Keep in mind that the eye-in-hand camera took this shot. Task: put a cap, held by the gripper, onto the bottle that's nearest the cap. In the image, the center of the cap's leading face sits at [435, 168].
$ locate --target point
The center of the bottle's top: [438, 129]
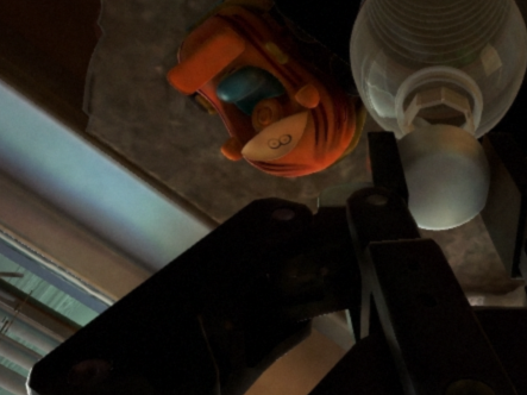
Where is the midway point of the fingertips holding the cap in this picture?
[434, 165]

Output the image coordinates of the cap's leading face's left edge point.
[384, 172]

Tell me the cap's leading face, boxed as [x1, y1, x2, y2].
[384, 123, 486, 209]

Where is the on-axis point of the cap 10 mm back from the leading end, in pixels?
[441, 189]

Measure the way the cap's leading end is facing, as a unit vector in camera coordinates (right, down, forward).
[-0.02, -0.52, 0.85]

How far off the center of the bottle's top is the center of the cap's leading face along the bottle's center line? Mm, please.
27.5 mm

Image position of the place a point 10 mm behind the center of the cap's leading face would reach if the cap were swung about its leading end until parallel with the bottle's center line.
[435, 191]

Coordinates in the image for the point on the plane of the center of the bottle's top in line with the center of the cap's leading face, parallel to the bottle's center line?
[434, 115]

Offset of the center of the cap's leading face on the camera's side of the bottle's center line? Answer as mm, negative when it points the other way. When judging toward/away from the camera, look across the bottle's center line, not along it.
5.2

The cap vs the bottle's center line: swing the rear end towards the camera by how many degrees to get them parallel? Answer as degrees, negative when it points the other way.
-3.0

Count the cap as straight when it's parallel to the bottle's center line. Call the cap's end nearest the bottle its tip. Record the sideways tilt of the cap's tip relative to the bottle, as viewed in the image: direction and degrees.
Left, 7.7°
